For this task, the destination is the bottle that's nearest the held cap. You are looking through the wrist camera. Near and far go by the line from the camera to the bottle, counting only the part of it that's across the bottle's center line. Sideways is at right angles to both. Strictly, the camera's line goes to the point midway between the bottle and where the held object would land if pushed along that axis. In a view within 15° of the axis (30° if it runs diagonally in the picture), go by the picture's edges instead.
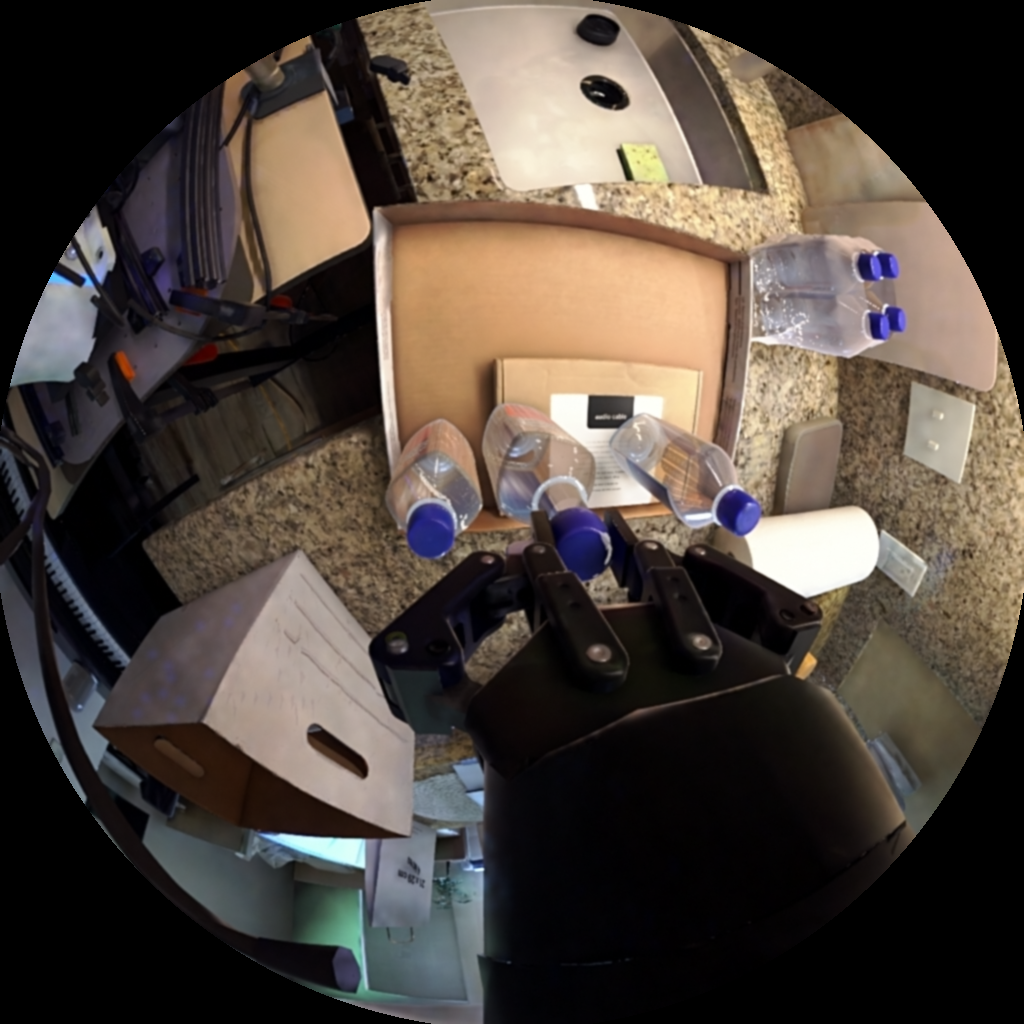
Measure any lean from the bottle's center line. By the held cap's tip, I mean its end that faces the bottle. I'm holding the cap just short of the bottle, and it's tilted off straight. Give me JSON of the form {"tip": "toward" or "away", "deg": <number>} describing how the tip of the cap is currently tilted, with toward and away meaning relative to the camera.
{"tip": "away", "deg": 8}

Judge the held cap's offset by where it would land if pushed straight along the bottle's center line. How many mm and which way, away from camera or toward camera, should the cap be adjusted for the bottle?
4 mm away from the camera.

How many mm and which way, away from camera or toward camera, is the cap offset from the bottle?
4 mm toward the camera.

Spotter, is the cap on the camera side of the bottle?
Yes

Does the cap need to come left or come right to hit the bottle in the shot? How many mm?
Right, 3 mm

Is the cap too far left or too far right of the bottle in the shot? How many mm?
Left, 3 mm

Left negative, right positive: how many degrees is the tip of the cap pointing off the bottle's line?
3°
